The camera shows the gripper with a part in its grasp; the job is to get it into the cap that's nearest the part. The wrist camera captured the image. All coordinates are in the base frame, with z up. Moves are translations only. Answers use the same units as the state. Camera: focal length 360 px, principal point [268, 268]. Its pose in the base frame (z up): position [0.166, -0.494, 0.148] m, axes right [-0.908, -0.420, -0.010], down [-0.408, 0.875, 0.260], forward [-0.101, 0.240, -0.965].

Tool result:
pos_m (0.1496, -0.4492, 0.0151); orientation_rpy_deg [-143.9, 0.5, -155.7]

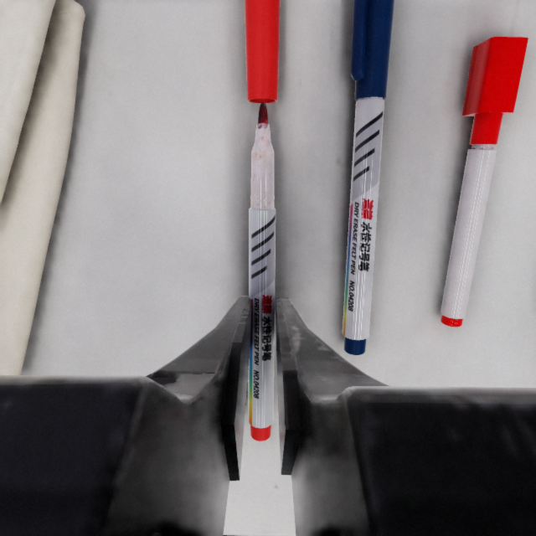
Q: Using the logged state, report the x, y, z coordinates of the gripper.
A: (0.1496, -0.4492, 0.0151)
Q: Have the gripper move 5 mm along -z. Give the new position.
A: (0.1496, -0.4492, 0.0101)
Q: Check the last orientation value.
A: [-143.9, 0.5, -155.7]
